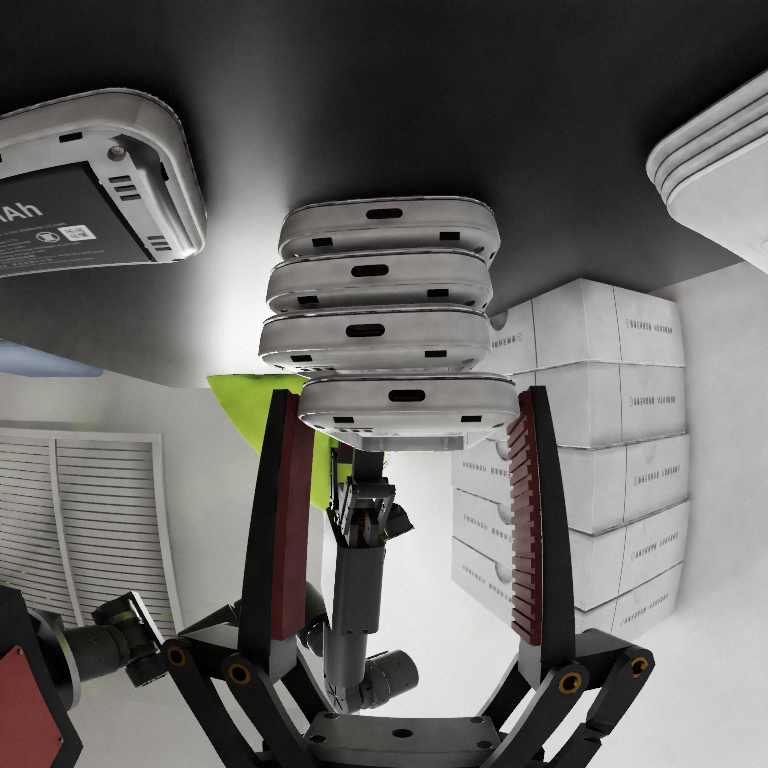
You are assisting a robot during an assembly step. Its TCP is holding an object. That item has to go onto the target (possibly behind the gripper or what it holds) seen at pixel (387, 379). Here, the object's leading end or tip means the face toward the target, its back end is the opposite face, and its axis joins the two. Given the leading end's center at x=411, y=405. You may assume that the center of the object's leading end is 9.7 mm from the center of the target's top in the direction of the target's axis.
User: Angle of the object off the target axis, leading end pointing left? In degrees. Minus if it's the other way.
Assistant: -1.1

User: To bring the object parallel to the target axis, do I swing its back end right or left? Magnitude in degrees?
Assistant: right, 1.1°

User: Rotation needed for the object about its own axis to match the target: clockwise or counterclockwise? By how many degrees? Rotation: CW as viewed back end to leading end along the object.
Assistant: counterclockwise, 0.3°

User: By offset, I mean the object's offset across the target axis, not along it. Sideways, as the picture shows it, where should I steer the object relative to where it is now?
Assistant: Further left

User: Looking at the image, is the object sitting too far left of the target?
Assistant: No

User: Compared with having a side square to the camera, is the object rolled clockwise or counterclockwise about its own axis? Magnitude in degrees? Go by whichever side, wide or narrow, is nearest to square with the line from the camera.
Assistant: counterclockwise, 1.1°

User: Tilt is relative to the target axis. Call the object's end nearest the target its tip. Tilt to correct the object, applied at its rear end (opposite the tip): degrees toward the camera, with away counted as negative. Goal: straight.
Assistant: -9.6°

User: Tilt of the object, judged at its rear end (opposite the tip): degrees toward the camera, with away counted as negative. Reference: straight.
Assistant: 9.6°

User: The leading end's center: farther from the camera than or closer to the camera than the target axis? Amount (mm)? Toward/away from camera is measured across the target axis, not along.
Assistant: Hard to tell from this view: probably between 5.0 mm farther and 22.0 mm farther. A closer look or another angle would help.
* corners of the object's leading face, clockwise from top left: x=294, y=370, x=520, y=366, x=469, y=423, x=356, y=424
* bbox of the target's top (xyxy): [257, 358, 488, 389]
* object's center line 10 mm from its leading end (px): x=411, y=431
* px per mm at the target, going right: 2.7
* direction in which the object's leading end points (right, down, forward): [0.01, -0.97, 0.24]
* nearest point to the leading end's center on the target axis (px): x=387, y=406
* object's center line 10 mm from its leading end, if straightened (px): x=411, y=431
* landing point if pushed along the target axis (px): x=410, y=381
